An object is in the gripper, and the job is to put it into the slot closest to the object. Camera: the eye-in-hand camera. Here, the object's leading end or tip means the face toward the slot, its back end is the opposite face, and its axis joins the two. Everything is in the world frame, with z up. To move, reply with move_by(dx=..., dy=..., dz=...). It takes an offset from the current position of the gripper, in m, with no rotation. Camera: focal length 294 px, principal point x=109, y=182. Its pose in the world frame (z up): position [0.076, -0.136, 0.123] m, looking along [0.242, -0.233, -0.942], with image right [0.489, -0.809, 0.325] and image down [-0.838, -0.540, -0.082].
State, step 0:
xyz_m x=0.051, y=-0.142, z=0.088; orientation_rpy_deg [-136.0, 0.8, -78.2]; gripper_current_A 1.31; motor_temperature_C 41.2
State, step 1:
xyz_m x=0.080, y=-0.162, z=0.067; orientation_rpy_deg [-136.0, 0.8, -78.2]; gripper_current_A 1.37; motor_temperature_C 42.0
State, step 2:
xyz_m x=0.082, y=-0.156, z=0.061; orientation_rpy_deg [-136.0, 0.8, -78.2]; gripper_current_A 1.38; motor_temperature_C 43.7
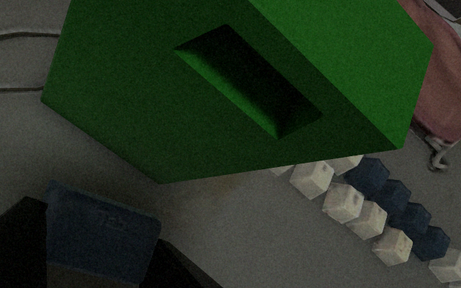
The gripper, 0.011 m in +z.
move_by(dx=0.000, dy=0.000, dz=0.011)

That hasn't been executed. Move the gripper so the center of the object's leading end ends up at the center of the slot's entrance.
move_by(dx=0.029, dy=-0.007, dz=0.019)
